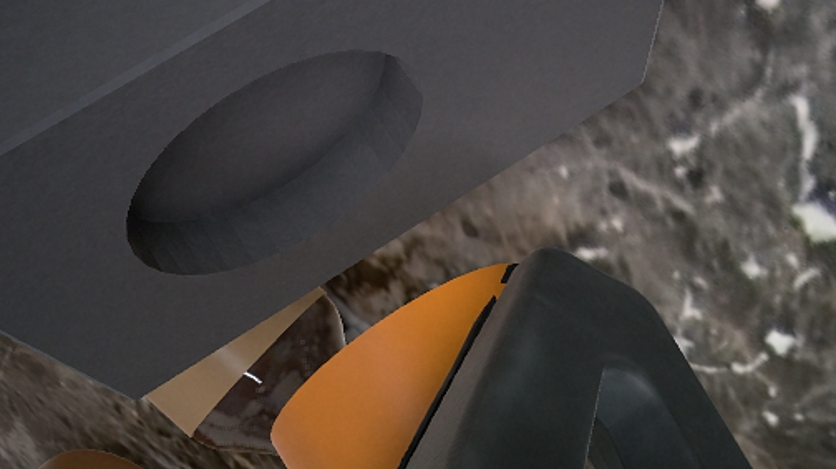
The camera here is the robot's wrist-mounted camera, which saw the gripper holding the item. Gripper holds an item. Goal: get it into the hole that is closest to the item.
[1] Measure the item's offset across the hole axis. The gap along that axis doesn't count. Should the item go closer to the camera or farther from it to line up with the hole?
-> Closer
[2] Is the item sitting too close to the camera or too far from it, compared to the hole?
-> Too far
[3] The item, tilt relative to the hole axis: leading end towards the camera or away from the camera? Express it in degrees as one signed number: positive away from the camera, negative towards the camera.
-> 0
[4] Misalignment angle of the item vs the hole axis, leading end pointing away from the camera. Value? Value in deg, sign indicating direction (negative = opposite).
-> 0
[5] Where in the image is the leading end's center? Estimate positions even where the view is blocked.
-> (404, 359)
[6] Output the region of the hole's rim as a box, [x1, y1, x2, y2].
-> [126, 50, 422, 274]
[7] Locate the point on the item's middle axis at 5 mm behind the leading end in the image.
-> (429, 396)
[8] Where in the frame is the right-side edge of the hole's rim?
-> (421, 85)
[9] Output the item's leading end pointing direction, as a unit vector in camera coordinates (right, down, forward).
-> [-0.56, -0.77, 0.31]
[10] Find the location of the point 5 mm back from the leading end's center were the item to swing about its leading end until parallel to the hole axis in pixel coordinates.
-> (429, 397)
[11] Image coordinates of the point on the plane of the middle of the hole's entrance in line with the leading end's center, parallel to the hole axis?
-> (292, 190)
